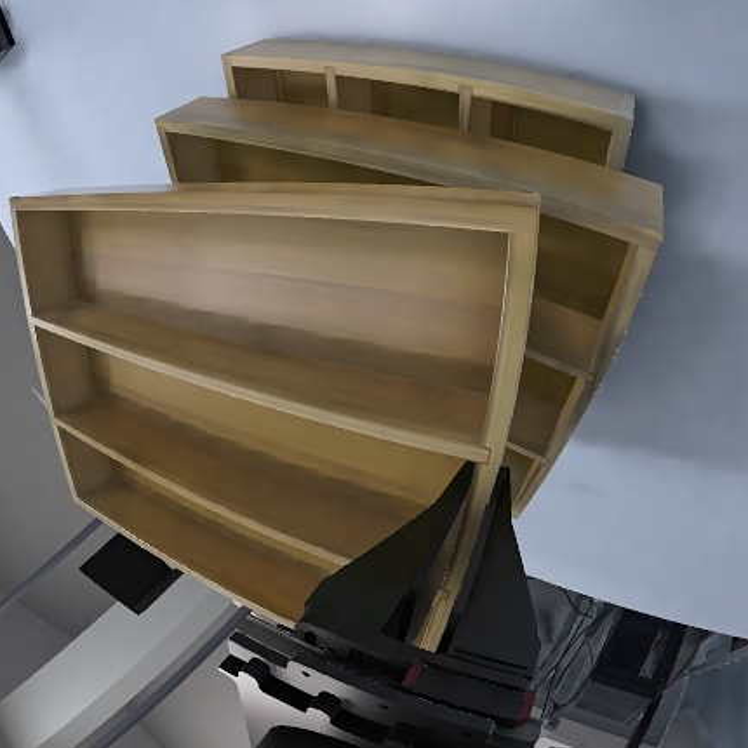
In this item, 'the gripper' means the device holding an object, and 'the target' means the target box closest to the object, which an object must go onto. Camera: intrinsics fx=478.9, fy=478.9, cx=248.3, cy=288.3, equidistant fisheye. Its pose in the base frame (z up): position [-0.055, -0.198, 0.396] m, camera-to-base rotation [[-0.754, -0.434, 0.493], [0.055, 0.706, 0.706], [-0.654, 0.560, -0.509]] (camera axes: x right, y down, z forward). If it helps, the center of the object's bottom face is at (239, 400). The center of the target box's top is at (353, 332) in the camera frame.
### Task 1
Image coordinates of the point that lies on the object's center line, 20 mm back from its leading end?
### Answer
(214, 418)

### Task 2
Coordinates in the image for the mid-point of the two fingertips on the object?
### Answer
(483, 491)

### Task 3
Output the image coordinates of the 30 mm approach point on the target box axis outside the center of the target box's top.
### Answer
(321, 368)

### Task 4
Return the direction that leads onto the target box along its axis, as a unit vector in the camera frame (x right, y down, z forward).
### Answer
[0.65, -0.56, 0.51]

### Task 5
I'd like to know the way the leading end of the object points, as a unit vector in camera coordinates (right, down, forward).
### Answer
[0.58, -0.26, 0.77]

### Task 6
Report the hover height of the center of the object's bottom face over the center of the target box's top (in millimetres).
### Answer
67.0 mm

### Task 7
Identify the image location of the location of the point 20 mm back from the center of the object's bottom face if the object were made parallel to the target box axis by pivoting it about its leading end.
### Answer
(212, 427)

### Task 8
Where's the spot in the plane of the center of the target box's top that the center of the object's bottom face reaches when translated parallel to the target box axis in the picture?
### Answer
(319, 320)

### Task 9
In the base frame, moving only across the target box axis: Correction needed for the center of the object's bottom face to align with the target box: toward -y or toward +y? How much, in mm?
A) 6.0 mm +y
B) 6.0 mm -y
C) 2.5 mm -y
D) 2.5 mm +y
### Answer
B

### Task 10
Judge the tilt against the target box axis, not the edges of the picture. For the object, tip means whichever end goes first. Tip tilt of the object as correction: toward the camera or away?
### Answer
As correction, the tip should be tilted 23° toward the camera.

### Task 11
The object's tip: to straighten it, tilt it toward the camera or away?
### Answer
Toward, by 23°.

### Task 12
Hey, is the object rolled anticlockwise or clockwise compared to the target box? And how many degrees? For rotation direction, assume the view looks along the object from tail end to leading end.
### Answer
Anticlockwise, 9°

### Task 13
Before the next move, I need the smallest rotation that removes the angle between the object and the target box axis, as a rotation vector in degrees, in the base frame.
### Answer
[-23, 3, 0]

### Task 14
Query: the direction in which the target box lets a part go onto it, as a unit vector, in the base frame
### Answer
[0.00, 0.00, -1.00]

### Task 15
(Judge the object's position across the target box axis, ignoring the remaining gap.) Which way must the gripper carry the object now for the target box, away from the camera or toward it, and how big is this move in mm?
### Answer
Toward the camera, 14.0 mm.

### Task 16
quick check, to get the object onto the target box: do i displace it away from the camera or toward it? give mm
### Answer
toward the camera, 14.0 mm

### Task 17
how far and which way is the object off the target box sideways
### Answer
18.3 mm left

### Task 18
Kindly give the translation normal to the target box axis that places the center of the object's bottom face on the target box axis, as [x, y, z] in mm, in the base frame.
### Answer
[-22.3, -6.0, 0.0]
